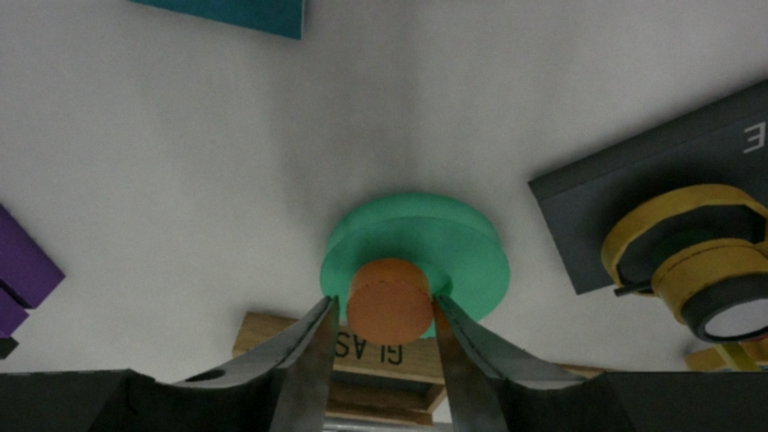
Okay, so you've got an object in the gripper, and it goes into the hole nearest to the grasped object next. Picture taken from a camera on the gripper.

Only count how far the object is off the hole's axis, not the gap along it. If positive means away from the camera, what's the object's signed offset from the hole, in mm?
-9.2 mm

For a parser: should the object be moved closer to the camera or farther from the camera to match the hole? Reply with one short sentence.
It should be moved farther from the camera.

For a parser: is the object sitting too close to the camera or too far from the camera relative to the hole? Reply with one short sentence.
It is too close to the camera.

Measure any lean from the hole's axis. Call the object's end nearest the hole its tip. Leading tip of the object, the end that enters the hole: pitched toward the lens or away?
Away

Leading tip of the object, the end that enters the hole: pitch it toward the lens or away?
Toward the lens

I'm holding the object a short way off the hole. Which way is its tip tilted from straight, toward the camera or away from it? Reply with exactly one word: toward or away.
away

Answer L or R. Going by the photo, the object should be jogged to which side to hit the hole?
R

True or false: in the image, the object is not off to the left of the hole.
False
